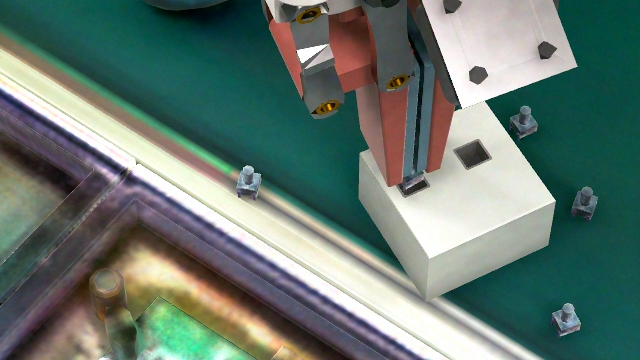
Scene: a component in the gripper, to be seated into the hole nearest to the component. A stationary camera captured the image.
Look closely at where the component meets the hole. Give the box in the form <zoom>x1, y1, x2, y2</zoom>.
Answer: <zoom>360, 130, 460, 230</zoom>
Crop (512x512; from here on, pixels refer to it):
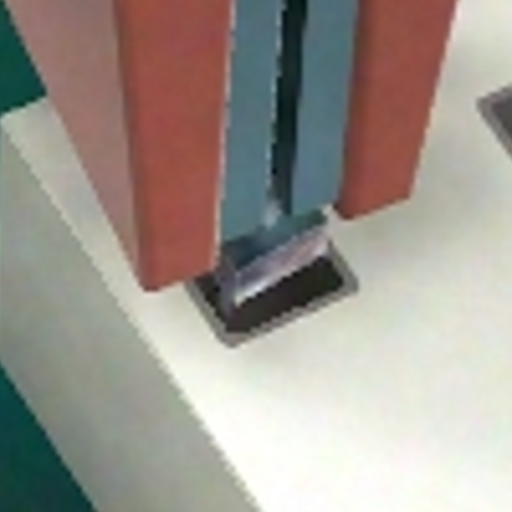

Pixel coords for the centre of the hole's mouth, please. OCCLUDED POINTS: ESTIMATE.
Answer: [259, 265]

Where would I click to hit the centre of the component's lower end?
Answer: [248, 254]

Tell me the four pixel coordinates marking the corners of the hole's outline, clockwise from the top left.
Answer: [170, 246], [286, 194], [348, 285], [231, 337]

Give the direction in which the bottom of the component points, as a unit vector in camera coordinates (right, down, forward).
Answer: [0.00, 0.51, 0.86]

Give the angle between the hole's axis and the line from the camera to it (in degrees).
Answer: 34.1°

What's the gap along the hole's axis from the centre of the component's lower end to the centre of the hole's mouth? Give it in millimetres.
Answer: 3.3 mm

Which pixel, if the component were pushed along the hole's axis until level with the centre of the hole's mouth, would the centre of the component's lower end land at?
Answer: [246, 287]

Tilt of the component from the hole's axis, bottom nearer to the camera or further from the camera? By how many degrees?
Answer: further, 3.4°

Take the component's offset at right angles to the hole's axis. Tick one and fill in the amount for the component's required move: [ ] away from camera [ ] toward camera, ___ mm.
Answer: Away from camera, 1.5 mm

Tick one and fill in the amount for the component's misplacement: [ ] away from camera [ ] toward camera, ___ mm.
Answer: Toward camera, 1.5 mm

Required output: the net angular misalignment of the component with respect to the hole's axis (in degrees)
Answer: 3.5°
